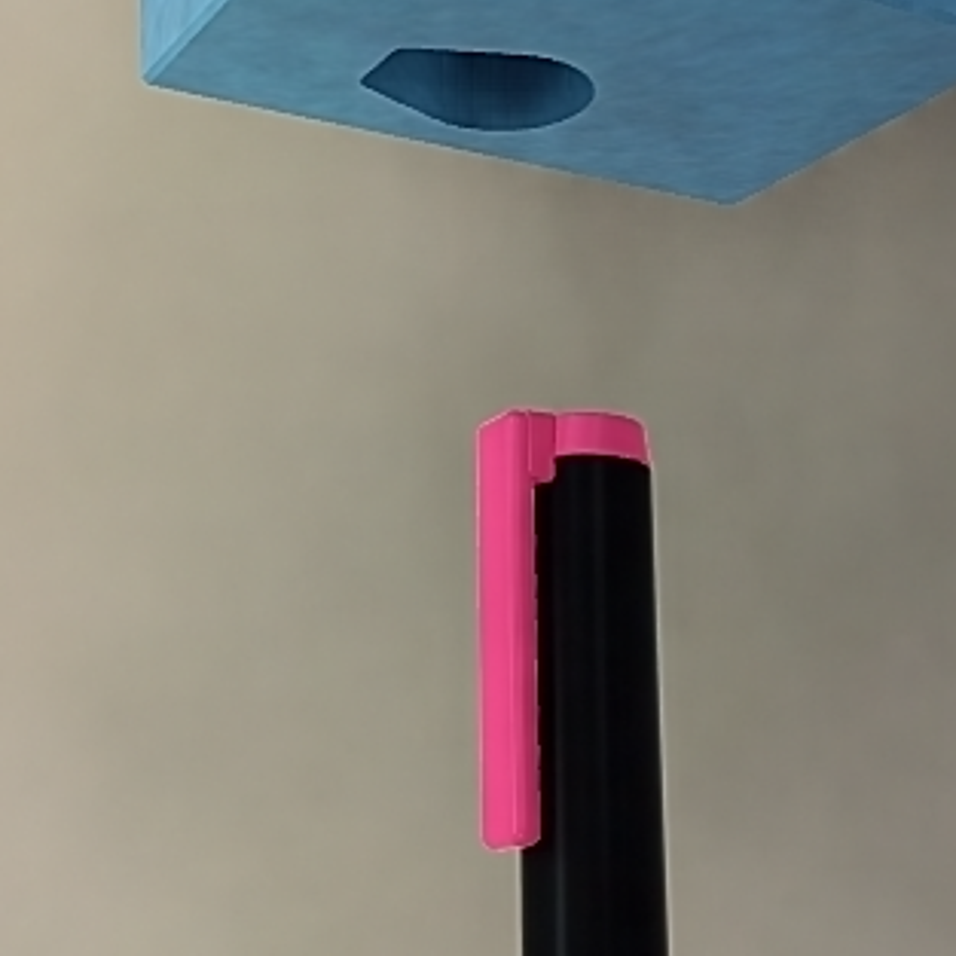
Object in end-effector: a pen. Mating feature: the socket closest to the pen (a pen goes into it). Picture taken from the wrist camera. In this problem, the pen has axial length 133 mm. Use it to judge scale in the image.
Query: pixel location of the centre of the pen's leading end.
[565, 425]
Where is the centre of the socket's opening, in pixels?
[482, 89]
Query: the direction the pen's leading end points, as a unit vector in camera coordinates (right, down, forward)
[-0.04, -0.98, 0.18]
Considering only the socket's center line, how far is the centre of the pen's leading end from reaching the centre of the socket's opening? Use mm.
28.1 mm
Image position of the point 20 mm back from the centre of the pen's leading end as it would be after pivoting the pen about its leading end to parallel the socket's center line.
[572, 674]
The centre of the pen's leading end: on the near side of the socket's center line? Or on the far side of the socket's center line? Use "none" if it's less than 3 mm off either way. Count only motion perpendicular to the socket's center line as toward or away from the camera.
none
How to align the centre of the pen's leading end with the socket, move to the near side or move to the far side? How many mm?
0.4 mm to the near side
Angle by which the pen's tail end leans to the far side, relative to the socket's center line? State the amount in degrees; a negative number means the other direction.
-1
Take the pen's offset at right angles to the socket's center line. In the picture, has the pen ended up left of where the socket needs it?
No
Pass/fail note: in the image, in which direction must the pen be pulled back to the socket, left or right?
Left
